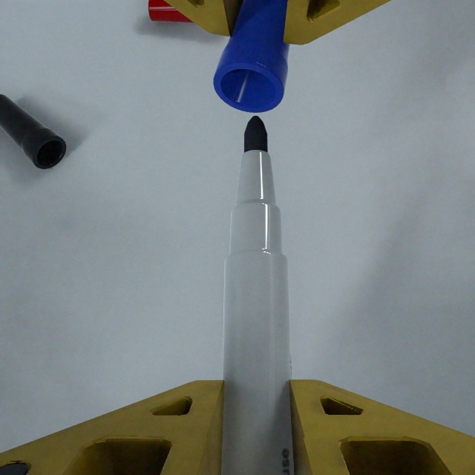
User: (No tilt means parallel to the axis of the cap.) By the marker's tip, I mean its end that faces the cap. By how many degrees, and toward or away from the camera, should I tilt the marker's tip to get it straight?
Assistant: 6 degrees, away from the camera.
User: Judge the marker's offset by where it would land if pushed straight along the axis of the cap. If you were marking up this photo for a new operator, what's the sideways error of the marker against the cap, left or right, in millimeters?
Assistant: Right, 2.7 mm
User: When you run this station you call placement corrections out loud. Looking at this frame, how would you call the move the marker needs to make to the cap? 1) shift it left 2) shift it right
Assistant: 1
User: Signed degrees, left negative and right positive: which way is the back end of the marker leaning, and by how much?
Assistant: +12°
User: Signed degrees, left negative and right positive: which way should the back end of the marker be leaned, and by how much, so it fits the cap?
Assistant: -12°
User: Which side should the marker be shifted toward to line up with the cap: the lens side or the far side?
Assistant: the lens side
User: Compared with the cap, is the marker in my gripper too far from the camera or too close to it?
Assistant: It's too far from the camera.
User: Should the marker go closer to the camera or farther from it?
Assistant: Closer
